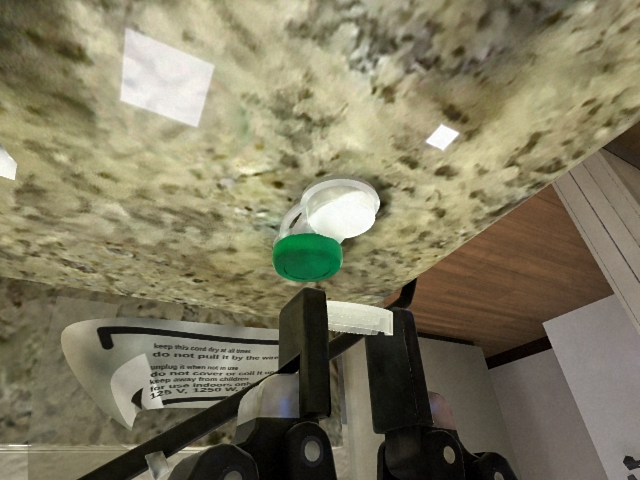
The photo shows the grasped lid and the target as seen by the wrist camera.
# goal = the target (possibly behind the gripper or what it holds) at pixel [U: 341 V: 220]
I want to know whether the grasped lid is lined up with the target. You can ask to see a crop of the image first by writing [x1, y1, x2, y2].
[240, 150, 460, 370]
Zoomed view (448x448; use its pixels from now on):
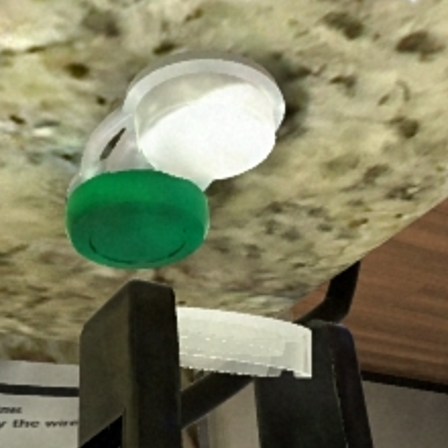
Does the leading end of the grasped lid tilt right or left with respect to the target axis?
right
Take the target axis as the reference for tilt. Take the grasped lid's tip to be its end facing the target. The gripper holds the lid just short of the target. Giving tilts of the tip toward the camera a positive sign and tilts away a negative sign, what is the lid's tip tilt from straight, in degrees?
+17°
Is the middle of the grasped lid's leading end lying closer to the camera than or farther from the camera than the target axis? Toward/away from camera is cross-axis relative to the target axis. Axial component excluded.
farther
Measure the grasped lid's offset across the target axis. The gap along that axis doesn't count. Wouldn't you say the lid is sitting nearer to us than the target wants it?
No
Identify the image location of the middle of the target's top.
(206, 143)
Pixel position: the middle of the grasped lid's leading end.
(219, 322)
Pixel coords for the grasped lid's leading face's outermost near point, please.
(210, 309)
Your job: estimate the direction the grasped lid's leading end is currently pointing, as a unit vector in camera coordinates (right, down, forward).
[0.13, -0.95, 0.29]
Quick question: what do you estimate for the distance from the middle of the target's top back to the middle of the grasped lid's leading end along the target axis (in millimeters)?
34.5
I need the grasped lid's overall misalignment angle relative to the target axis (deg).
21
